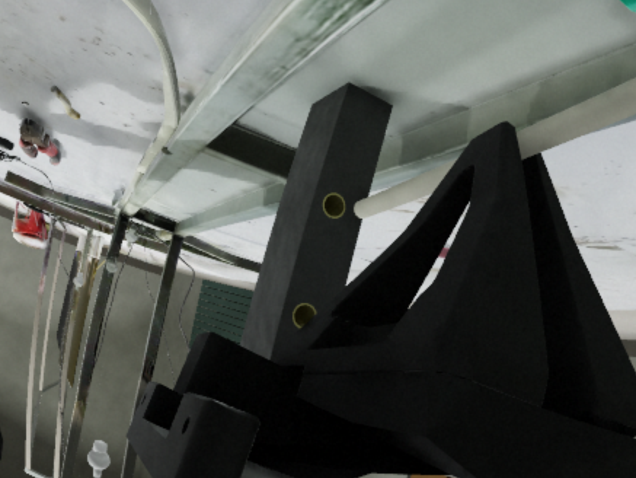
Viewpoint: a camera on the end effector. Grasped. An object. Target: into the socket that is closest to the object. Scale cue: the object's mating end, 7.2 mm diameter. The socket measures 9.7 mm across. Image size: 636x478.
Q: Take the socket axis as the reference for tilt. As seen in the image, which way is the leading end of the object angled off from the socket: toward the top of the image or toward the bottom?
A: bottom
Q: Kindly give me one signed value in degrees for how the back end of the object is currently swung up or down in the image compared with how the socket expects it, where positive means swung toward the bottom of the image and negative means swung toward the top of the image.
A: -5.5°
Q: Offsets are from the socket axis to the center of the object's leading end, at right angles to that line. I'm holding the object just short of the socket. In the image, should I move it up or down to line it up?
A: up
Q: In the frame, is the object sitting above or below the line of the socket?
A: Below
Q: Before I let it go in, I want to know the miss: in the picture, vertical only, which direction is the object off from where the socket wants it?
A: Down
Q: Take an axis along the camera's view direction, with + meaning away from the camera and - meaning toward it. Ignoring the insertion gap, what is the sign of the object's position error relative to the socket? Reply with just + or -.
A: -
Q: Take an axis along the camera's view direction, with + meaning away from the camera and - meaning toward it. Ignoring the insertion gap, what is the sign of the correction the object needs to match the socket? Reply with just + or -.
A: +
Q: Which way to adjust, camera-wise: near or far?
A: Far.
